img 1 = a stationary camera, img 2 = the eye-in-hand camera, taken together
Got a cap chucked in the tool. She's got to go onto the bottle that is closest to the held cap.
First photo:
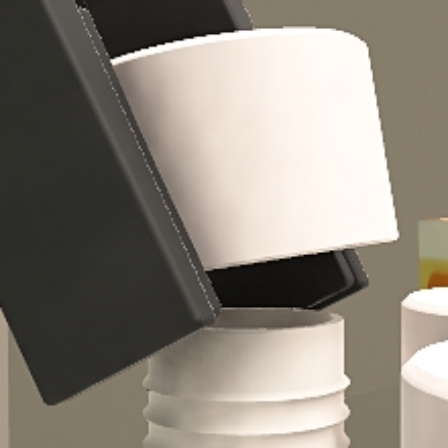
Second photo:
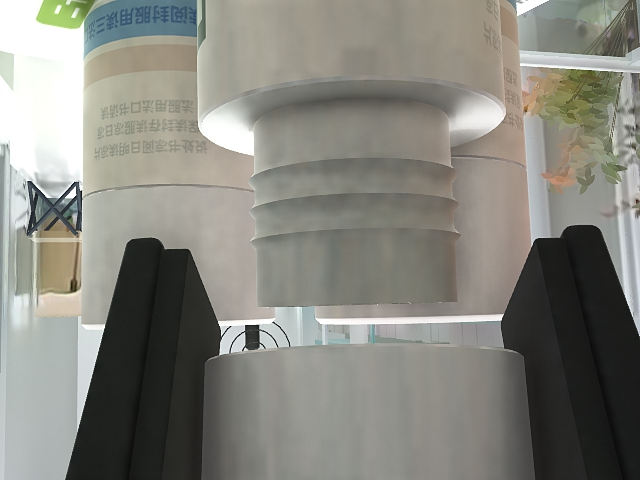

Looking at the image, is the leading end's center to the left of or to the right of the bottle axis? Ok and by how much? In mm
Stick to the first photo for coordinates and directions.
right, 0.4 mm
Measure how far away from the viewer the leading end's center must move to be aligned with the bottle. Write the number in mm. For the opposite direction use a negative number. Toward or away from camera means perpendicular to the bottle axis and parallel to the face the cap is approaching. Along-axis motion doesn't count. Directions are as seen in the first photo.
-0.3
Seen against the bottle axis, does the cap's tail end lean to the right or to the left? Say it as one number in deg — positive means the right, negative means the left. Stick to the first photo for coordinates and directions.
-9
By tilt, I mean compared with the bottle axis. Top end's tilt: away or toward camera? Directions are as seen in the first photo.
away
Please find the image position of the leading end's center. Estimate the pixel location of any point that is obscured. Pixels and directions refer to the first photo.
(248, 263)
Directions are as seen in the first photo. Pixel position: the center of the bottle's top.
(245, 317)
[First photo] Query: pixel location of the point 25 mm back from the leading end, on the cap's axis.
(219, 79)
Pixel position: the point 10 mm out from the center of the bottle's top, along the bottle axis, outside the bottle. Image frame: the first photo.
(245, 242)
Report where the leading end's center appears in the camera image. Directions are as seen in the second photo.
(362, 360)
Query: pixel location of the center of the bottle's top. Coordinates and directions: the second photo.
(356, 304)
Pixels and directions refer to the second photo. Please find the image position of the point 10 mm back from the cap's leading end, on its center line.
(364, 441)
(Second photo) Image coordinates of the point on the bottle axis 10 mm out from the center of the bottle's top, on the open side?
(359, 382)
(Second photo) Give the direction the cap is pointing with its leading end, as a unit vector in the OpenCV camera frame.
[-0.01, -0.96, 0.26]
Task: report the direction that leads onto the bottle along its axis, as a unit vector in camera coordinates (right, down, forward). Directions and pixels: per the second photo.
[-0.03, -0.99, 0.10]
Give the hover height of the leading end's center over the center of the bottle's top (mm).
7.2 mm
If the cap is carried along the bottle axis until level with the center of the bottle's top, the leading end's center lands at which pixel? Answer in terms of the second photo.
(360, 304)
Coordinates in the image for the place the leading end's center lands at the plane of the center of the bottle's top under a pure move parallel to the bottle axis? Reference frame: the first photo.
(248, 317)
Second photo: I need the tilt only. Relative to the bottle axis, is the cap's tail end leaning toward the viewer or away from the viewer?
toward
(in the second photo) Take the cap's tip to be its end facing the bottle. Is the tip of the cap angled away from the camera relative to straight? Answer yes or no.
yes
